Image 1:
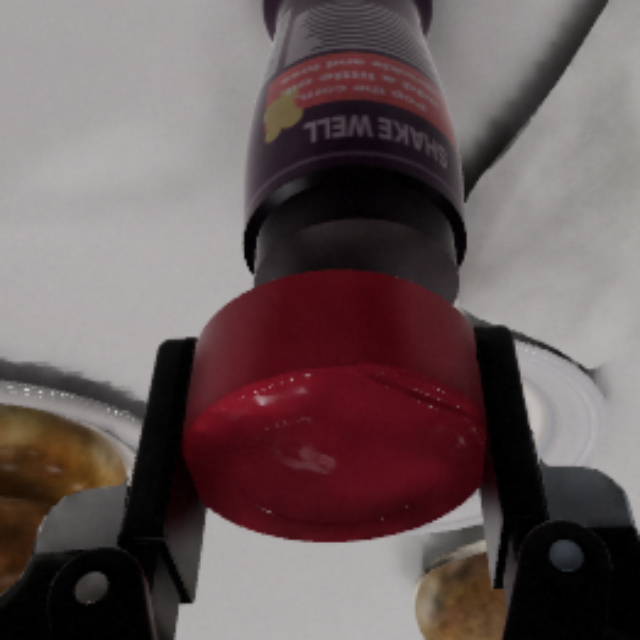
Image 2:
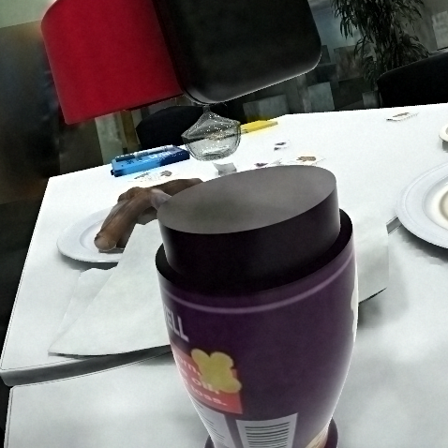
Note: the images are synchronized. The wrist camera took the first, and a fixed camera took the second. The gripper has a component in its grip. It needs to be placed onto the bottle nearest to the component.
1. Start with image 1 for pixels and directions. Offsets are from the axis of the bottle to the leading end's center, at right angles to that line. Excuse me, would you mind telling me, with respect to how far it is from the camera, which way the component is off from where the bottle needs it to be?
Too near the camera
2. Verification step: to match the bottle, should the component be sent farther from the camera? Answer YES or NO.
YES
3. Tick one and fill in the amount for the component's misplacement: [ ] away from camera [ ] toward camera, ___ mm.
Toward camera, 10.4 mm
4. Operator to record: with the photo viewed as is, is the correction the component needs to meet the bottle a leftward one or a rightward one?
Rightward
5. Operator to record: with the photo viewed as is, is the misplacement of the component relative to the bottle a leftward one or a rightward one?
Leftward
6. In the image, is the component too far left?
Yes
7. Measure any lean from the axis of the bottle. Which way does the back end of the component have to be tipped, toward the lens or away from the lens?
Away from the lens
